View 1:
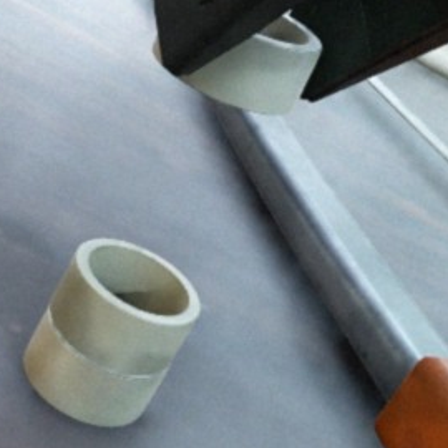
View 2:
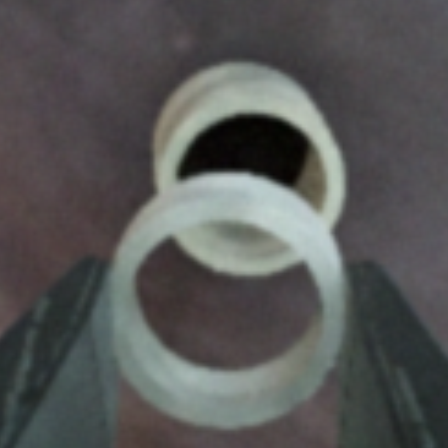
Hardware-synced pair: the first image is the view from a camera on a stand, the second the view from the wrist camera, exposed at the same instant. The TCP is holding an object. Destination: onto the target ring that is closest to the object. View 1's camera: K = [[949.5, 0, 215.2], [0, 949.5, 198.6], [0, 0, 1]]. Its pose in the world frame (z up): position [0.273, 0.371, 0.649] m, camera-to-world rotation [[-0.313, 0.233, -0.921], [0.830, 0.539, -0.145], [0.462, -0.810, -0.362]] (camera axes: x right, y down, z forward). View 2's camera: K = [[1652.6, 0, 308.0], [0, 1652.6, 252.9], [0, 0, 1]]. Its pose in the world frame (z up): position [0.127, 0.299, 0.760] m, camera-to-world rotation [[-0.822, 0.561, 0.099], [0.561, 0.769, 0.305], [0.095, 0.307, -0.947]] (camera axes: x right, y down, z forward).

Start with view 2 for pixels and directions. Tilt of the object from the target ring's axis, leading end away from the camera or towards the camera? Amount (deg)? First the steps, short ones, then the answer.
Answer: Leading end at [228, 283]
10 mm back along its center line: [224, 317]
If it were straight, that would be at [233, 320]
The difference has a component of 4.9 px towards the camera
At about 10.86 px/mm, that's 4.9 / 10.86 = 0.5 mm
Its tail end leans asin(0.5 / 10) = 3° that way, so its leading end points away from the camera
Final answer: Away, 3°

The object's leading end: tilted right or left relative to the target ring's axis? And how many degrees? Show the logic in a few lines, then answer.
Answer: Leading end at [228, 283]
10 mm back along its center line: [224, 317]
If it were straight, that would be at [233, 320]
The difference has a component of 9.1 px left
At about 11.59 px/mm, that's 9.1 / 11.59 = 0.8 mm
Its tail end leans asin(0.8 / 10) = 5° that way, so its leading end points right
Final answer: Right, 5°

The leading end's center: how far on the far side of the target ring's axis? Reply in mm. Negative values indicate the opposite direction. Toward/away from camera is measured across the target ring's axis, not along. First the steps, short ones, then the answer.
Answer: View 2: leading end at [228, 283], target ring at [251, 186]
View 1: leading end at [223, 77], target ring at [139, 279]
Let g be the gap along the axis, d the offset away from view 2's camera, and s the offset to the right in view 2
s ≈ -4.1 mm
In view 2 it looks 8.2 mm out along the axis: 0.28 g + 0.96 d + 0.04 s = 8.2
In view 1 it looks 29.6 mm out along the axis: 0.89 g - 0.27 d + 0.38 s = 29.6
Solving: g = 34.6 mm, d = -1.4 mm
Final answer: -1.4

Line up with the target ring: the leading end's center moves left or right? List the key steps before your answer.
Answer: Leading end at [228, 283], target ring at [251, 186]
Gap along the axis ≈ 34.8 mm
Pushed straight on, it lands at [213, 183]
Its miss has a component of 36.8 px left
Scale that way ≈ 8.91 px/mm
Offset = 36.8 / 8.91 = 4.1 mm
Final answer: Right

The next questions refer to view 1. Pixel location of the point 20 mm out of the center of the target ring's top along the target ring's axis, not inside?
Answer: [199, 172]

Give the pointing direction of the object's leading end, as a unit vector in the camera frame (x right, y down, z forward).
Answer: [-0.38, 0.83, 0.40]

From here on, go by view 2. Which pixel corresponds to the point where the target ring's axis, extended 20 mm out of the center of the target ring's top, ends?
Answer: [263, 240]

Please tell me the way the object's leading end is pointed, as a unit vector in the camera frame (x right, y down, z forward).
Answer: [-0.01, -0.28, 0.96]

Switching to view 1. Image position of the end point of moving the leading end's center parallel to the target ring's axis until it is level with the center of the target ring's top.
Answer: [115, 275]

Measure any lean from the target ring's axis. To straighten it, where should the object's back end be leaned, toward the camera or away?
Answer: It should be leaned away from the camera.

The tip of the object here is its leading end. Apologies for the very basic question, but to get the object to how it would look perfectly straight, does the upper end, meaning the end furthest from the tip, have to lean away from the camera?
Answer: Yes
